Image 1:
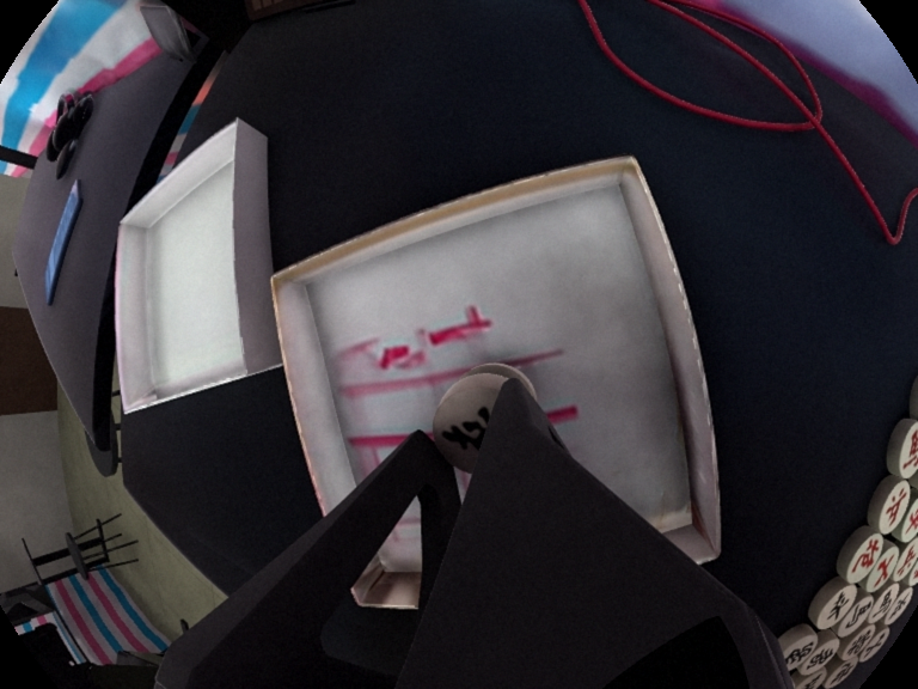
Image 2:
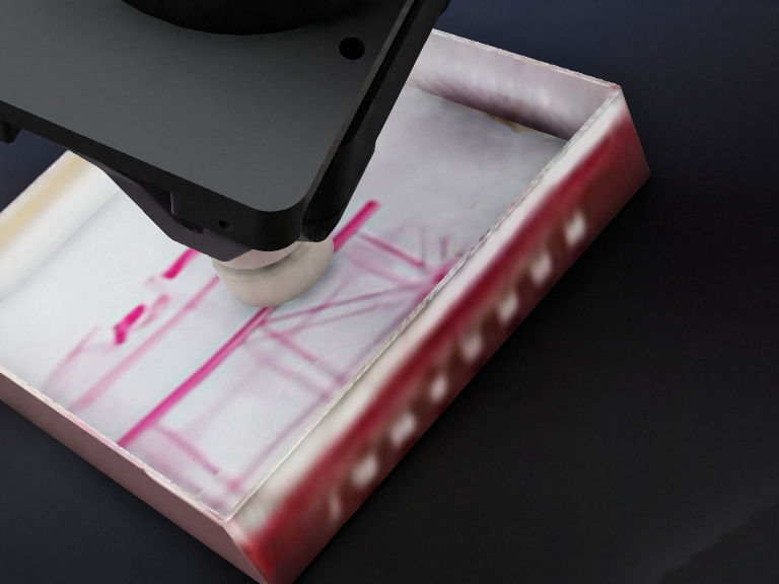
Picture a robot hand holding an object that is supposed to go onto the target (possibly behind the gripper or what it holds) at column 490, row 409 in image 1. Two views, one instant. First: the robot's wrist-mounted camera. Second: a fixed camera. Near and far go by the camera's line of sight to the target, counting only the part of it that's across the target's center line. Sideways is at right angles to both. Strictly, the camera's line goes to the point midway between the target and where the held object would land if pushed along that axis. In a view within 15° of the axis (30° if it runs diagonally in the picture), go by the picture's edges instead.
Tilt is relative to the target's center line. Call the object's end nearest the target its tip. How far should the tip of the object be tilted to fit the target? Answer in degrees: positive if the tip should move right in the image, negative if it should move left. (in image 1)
+3°

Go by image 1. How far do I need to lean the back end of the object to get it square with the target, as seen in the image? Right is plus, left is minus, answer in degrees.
-3°

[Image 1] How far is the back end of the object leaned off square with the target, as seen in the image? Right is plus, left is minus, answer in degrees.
3°

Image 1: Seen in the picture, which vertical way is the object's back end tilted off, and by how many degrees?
Down, 17°

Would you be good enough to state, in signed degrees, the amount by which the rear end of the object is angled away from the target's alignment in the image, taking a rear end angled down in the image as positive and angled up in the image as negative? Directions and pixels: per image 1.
+17°

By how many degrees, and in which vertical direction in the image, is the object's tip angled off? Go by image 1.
17° up

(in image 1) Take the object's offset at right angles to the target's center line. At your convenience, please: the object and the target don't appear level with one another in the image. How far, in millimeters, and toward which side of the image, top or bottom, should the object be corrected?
Toward the top, 1.1 mm

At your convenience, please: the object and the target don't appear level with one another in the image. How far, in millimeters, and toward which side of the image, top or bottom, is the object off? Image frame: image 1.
Toward the bottom, 1.1 mm

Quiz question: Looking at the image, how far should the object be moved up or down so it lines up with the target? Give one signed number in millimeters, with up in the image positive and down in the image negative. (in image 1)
+1.1 mm
